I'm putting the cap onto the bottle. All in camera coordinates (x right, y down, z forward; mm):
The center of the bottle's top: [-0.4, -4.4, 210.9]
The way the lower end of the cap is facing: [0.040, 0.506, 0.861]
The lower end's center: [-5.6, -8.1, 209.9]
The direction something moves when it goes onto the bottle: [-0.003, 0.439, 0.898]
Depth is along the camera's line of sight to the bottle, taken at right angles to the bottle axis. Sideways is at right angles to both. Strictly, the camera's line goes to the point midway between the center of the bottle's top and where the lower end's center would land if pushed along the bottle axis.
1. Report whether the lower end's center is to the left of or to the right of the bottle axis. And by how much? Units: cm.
Left, 0.5 cm
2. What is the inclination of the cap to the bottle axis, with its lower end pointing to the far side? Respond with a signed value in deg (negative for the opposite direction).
-4.5
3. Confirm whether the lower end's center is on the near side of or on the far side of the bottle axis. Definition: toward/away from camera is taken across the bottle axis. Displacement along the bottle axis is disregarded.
Far side
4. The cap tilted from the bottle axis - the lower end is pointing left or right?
Right
